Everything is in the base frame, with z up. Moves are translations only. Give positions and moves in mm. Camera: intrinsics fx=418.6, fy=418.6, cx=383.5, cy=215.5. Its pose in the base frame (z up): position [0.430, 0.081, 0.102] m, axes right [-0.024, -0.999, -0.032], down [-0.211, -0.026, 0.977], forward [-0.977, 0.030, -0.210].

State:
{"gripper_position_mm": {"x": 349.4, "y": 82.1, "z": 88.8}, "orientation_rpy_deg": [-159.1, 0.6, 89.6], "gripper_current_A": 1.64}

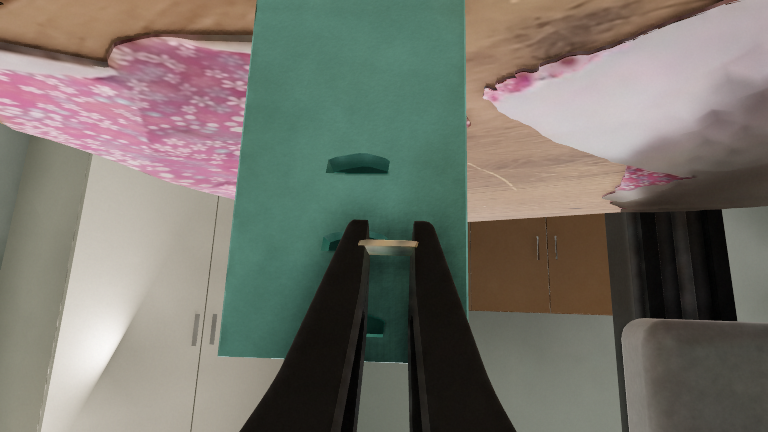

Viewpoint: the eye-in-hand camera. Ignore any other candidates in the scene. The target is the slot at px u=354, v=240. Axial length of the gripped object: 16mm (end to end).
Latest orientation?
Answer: [-159.1, 0.6, 89.6]
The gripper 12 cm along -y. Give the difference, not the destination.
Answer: {"x": 0.0, "y": -120.0, "z": 0.0}
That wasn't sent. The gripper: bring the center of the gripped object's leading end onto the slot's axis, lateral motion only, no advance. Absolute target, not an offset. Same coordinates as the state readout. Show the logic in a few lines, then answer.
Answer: Now at {"x": 349.4, "y": 82.1, "z": 88.8}
Move by {"x": 0.0, "y": 7.9, "z": -3.8}
x: 349.4 + 0.0 = 349.4
y: 82.1 + 7.9 = 90.0
z: 88.8 - 3.8 = 85.0
Answer: {"x": 349.4, "y": 90.0, "z": 85.0}
